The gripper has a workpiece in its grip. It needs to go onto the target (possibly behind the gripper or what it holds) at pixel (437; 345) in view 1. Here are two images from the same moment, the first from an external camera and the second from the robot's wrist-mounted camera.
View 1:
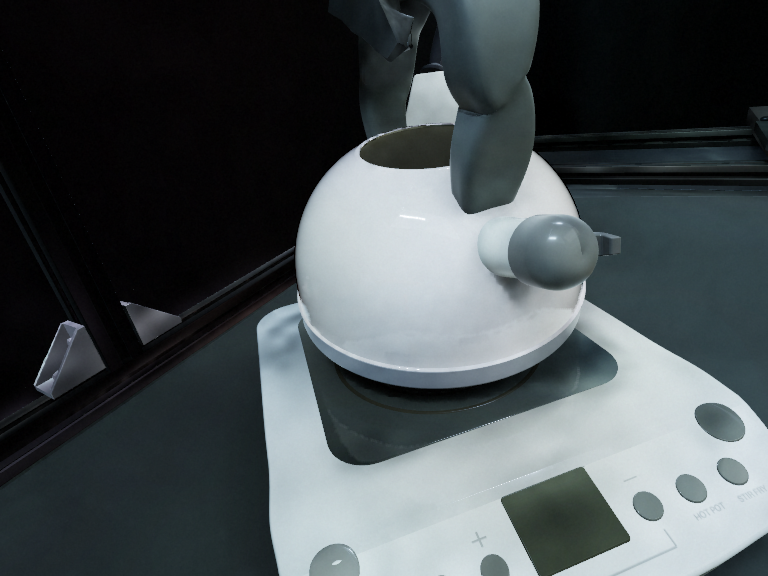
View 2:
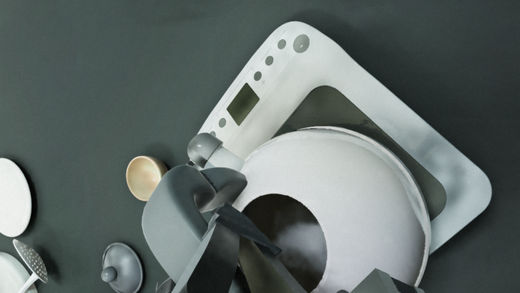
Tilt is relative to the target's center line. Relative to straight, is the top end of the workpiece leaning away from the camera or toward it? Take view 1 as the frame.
It leans 7 degrees toward the camera.
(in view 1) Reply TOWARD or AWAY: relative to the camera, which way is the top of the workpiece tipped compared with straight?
TOWARD
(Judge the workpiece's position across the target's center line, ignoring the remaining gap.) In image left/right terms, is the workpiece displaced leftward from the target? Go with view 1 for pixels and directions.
No
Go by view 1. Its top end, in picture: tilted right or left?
right
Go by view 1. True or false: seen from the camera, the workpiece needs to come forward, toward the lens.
True
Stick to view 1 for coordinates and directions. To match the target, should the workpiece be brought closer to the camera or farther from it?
Closer
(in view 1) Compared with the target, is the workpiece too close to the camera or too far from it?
Too far
